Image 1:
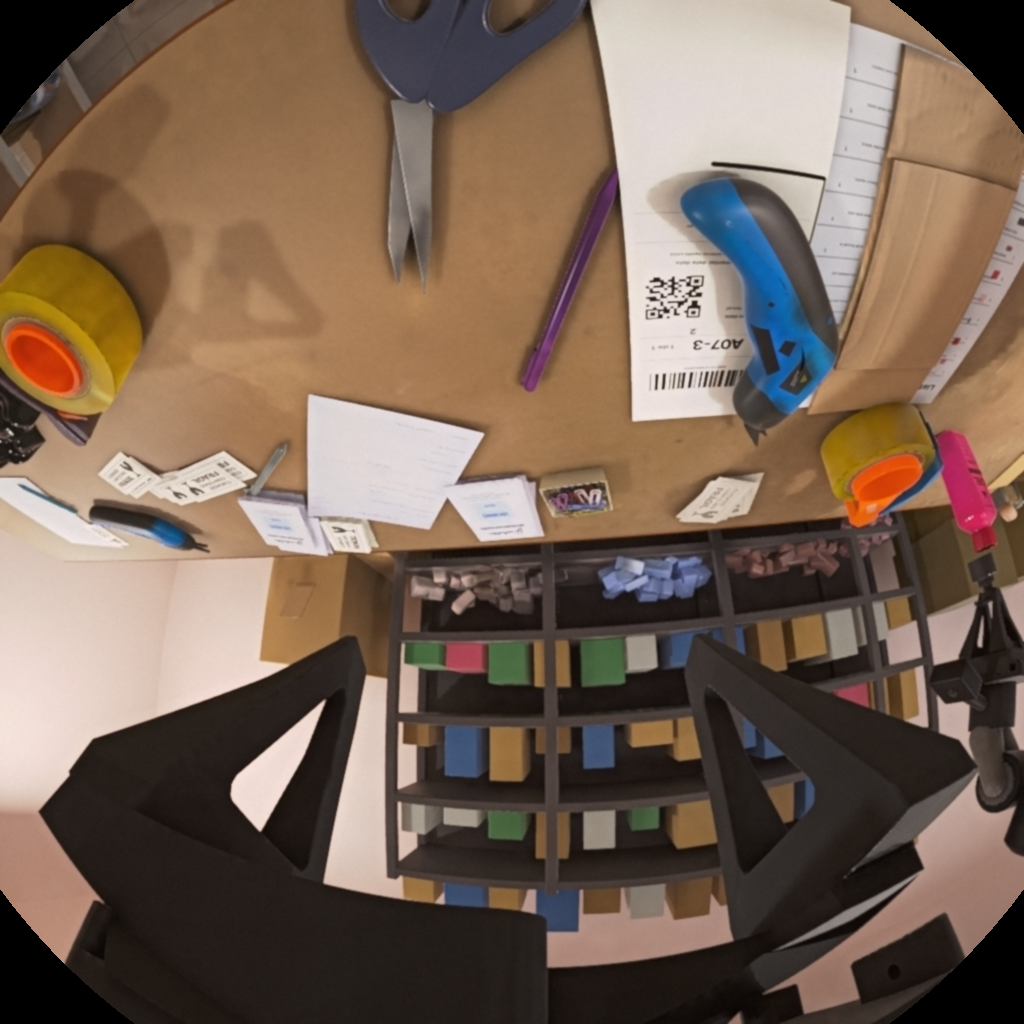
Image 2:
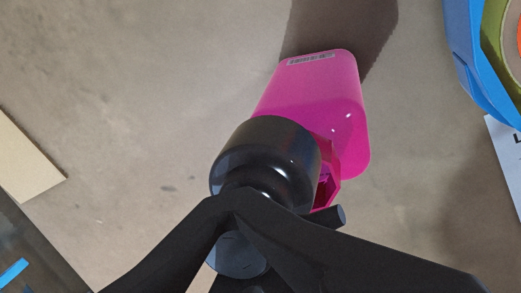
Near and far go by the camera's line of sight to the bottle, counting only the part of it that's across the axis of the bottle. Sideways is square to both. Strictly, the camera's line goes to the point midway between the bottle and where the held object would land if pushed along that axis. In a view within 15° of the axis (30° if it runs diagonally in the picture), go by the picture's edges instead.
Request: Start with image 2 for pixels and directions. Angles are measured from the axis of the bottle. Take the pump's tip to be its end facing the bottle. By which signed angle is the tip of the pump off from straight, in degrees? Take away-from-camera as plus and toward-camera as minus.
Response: -3°

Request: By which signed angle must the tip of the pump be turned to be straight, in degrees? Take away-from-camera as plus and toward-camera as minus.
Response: +3°

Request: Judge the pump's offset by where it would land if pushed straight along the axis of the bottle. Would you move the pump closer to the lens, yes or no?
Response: No

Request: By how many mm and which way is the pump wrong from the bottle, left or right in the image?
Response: 12.6 mm left

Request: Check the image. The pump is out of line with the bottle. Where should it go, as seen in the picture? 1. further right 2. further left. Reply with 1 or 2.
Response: 1

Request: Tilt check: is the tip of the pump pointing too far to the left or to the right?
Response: right

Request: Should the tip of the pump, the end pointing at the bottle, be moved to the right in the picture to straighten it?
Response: No

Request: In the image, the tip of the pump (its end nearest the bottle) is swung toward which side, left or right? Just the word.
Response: right
